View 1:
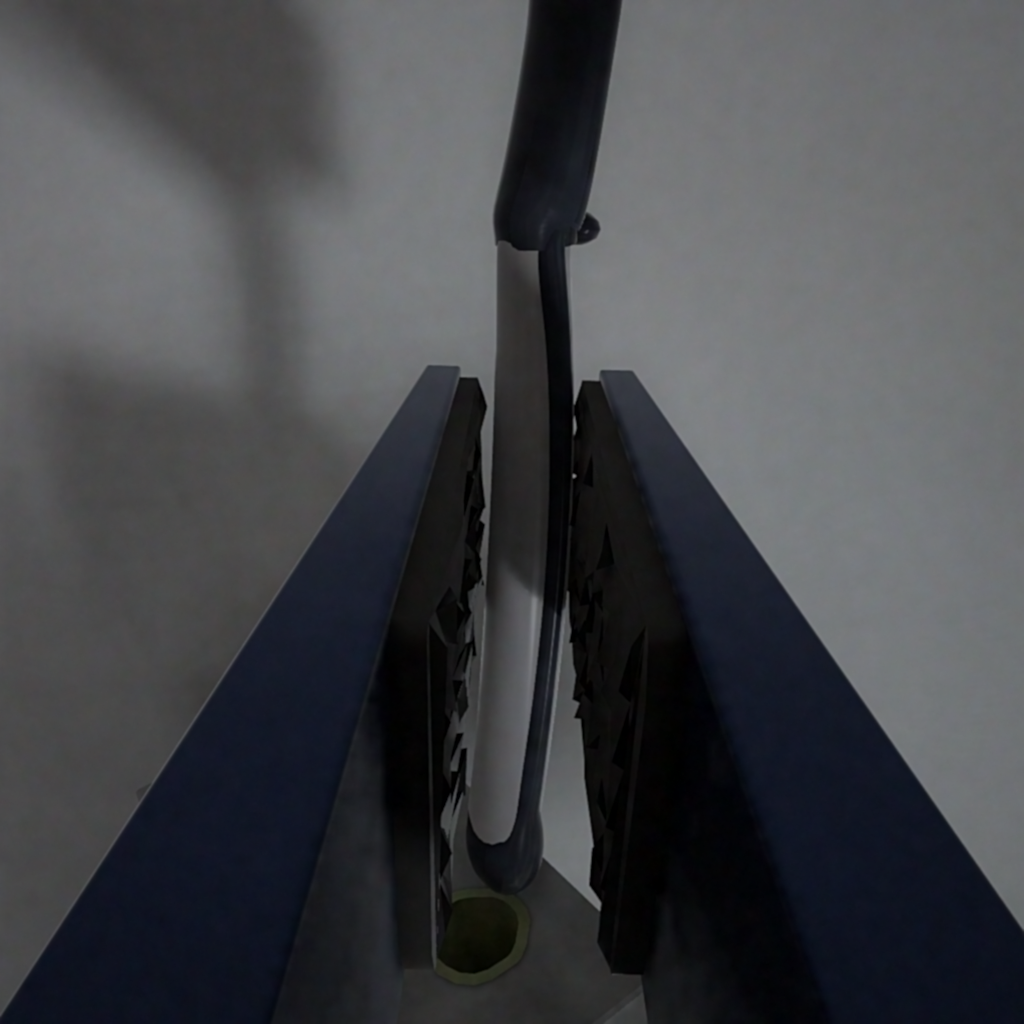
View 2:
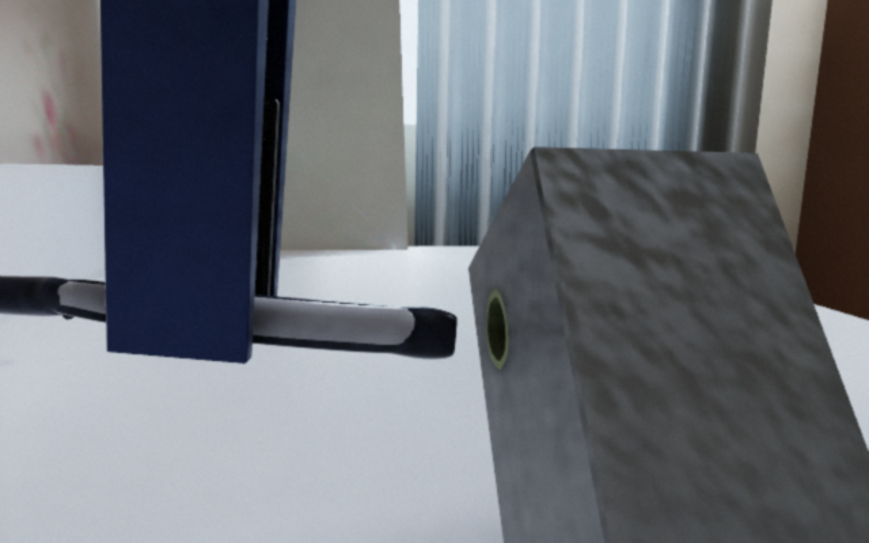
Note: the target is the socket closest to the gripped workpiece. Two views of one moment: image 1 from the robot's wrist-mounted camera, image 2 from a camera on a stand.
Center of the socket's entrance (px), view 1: [473, 932]
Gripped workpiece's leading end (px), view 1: [502, 871]
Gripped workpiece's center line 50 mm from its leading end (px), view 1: [521, 536]
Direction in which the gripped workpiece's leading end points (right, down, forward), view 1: [-0.05, 0.91, 0.41]
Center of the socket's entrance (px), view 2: [496, 329]
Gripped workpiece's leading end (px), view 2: [455, 336]
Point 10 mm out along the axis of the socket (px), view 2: [447, 330]
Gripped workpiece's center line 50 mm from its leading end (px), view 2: [215, 312]
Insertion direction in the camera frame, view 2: [0.98, -0.01, 0.20]
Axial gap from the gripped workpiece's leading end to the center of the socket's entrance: 7.2 mm
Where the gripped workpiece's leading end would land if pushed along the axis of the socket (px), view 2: [488, 334]
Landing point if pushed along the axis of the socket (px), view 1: [511, 912]
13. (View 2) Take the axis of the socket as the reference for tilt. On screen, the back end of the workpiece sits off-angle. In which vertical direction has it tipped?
Up
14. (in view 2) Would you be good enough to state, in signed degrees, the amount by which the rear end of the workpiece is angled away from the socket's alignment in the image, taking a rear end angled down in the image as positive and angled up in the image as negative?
-8°
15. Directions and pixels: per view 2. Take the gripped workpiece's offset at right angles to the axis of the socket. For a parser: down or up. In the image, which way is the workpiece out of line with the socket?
down
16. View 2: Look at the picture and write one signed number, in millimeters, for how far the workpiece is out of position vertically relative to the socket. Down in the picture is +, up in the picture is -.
+1.1 mm
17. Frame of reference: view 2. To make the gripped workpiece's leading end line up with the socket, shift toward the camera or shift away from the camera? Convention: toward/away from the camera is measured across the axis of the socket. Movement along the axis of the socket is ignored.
Toward
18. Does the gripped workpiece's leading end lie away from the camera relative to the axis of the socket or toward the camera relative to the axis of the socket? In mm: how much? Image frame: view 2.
Away, 5.6 mm
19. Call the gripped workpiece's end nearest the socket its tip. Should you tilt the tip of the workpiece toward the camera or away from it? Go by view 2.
away
